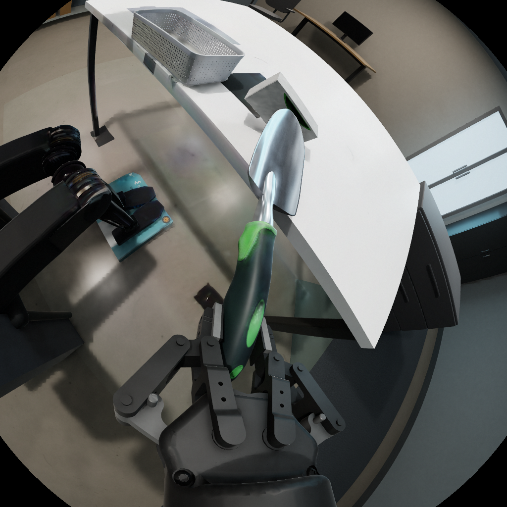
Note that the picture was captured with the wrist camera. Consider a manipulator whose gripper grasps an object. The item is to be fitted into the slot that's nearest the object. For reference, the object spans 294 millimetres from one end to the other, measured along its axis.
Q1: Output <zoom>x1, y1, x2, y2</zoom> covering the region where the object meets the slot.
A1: <zoom>180, 90, 370, 280</zoom>
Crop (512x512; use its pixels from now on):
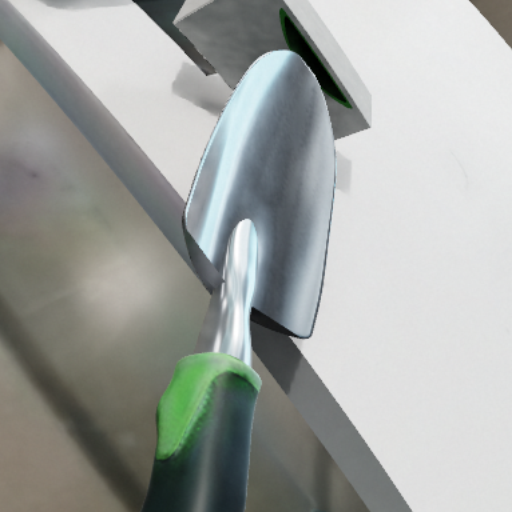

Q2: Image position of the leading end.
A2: [306, 64]

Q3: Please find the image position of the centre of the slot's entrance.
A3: [310, 63]

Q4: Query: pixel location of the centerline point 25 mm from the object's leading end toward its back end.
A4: [296, 96]

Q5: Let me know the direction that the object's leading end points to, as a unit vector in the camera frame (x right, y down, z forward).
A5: [0.28, -0.93, 0.24]

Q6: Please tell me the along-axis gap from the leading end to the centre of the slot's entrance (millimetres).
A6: 11.9

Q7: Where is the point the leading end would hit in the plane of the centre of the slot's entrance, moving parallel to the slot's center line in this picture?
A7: [308, 53]

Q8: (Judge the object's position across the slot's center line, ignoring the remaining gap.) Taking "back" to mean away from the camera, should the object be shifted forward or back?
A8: back

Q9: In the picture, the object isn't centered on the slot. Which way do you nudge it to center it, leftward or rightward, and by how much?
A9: Rightward, 1.7 mm

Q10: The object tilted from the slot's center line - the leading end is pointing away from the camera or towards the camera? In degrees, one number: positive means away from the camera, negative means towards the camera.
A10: -8

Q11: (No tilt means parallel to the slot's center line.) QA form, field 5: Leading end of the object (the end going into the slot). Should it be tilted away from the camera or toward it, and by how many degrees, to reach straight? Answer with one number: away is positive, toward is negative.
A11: 8°

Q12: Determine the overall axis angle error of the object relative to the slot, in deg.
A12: 9
